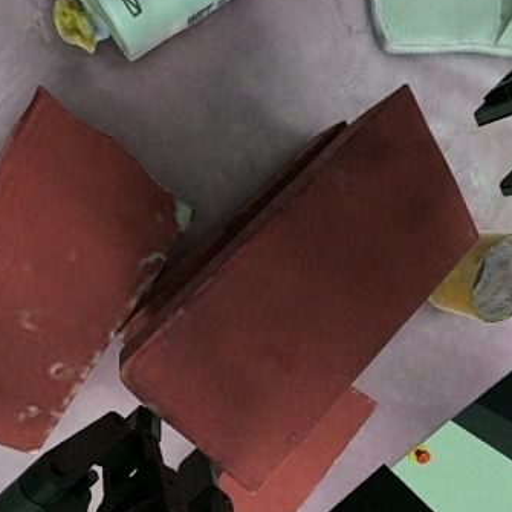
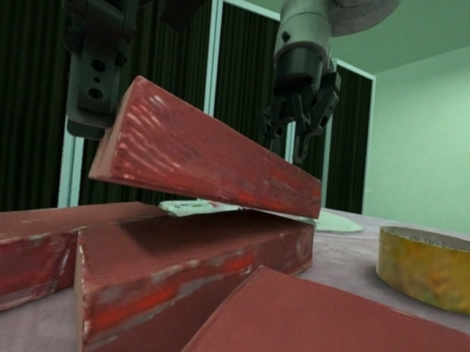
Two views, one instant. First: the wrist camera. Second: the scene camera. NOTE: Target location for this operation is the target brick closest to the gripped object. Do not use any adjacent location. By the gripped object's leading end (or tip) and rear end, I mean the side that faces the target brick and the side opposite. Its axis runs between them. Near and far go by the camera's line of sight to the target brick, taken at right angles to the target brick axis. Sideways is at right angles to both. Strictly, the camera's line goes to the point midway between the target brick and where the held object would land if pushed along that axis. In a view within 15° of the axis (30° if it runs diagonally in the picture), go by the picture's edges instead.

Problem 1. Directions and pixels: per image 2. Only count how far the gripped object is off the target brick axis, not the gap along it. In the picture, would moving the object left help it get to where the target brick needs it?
Yes

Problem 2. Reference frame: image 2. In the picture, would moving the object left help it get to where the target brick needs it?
Yes

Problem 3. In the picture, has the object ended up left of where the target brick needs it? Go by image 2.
No

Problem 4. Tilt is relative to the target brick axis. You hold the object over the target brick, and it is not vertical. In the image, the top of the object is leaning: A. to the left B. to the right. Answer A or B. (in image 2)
B

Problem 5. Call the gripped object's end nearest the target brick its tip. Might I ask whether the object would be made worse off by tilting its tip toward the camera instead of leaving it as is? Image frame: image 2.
Yes

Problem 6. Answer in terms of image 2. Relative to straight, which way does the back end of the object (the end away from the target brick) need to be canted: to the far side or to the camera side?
Camera side

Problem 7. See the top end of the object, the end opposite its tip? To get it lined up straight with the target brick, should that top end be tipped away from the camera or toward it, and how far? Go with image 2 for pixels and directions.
Toward the camera, 9.7 degrees.
